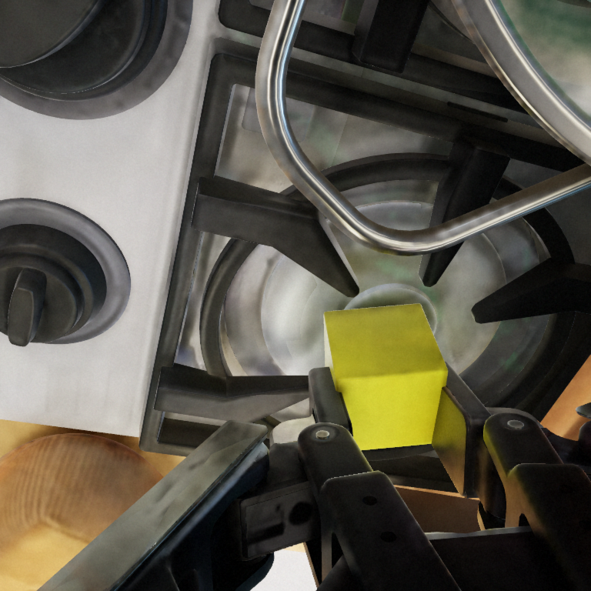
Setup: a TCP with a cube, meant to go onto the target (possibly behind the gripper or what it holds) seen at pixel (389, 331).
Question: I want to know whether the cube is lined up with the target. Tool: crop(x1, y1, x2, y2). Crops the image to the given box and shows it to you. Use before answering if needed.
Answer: crop(240, 240, 480, 480)
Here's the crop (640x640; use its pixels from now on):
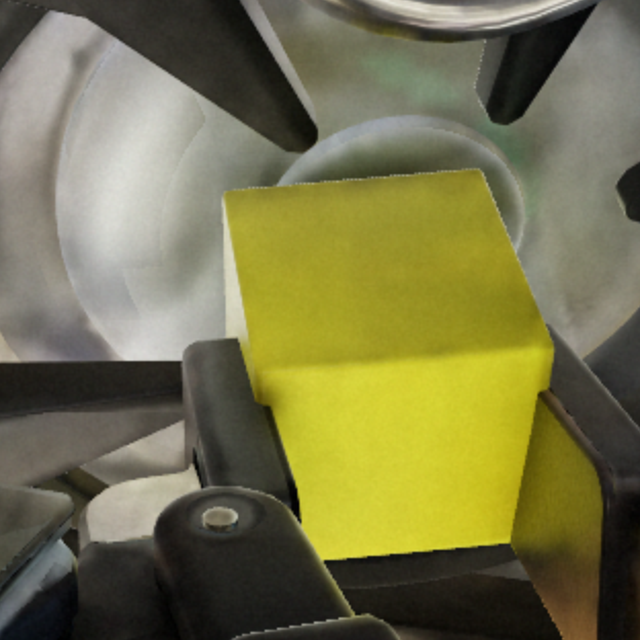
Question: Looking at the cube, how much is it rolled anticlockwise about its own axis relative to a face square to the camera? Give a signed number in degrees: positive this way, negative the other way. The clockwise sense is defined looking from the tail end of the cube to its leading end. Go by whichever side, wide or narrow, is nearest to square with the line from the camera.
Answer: -13
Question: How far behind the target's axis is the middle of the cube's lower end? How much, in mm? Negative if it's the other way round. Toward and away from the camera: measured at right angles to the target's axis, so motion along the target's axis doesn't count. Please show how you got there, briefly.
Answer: Leading end at (348, 275), target at (398, 243)
Gap along the axis ≈ 0.9 mm
Pushed straight on, it lands at (347, 270)
Its miss has a component of 11.4 px away from the viewer
Scale that way ≈ 6.54 px/mm
Offset = 11.4 / 6.54 = 1.7 mm
=> 1.7
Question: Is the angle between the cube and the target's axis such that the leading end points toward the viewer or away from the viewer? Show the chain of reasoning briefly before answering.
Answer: If it were straight, the cube would be seen about 41° from end-on
It's seen about 43° from end-on
Its tail end leans 43 - 41 = 2° away from the viewer, so its leading end points toward the viewer
=> Toward
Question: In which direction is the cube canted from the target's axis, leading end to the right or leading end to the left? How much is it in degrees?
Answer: 0 degrees
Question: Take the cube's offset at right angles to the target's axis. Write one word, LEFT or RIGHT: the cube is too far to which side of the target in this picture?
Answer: LEFT
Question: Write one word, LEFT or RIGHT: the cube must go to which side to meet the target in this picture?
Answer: RIGHT
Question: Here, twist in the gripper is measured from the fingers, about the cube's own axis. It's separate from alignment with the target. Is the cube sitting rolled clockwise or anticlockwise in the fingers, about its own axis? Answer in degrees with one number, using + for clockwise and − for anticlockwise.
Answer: -3
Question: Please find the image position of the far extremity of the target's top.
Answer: (424, 333)
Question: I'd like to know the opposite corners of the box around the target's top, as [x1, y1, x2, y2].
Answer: [273, 140, 523, 338]
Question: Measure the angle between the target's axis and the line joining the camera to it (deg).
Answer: 40
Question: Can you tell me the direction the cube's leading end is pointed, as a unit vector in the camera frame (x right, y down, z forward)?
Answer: [-0.07, -0.59, 0.80]
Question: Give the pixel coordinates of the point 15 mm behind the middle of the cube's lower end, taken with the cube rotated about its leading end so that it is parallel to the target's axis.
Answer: (373, 362)
